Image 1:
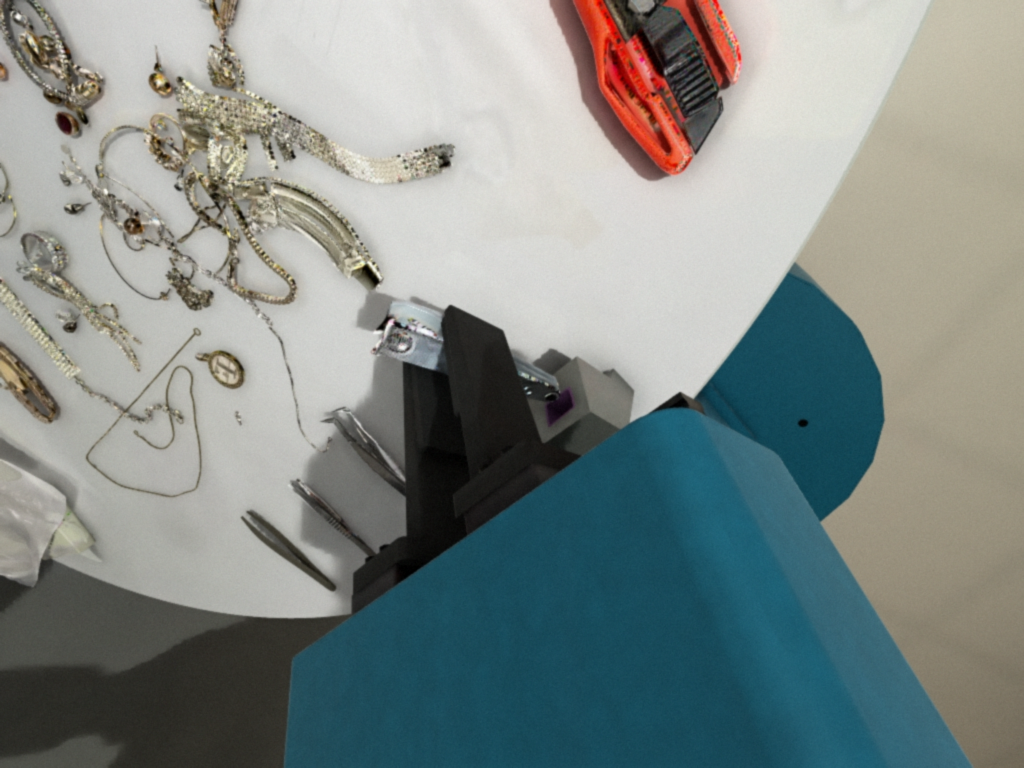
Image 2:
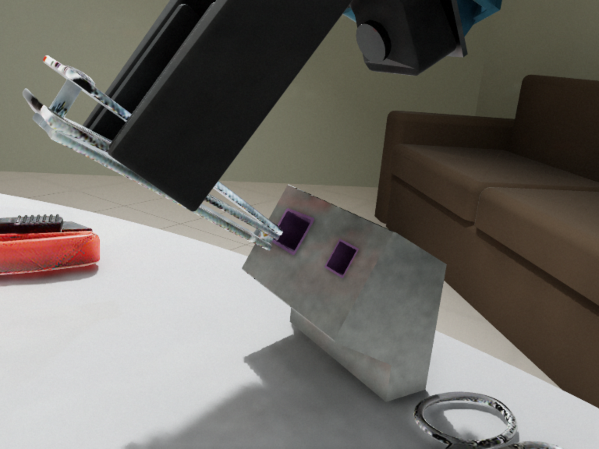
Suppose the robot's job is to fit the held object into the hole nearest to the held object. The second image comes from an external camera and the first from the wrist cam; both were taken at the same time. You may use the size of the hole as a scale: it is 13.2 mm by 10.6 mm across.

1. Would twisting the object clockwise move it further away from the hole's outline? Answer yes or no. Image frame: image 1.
Yes

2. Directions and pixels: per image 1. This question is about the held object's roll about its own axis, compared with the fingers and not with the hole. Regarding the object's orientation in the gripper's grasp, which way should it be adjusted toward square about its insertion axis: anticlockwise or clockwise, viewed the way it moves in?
Anticlockwise

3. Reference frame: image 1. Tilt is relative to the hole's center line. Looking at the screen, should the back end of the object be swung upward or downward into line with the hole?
upward

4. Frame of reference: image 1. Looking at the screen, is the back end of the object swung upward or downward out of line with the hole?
downward

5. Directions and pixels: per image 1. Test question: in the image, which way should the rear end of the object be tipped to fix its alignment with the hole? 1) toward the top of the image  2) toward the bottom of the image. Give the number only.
1

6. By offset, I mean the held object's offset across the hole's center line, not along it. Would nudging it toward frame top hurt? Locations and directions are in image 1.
Yes

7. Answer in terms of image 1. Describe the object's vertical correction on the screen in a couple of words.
Move it down

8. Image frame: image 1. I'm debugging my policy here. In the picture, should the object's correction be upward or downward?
Downward

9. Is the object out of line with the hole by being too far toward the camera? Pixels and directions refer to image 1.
No

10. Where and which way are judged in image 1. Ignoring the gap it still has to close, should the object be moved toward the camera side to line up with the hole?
Yes

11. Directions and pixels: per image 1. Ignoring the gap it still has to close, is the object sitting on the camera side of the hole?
No
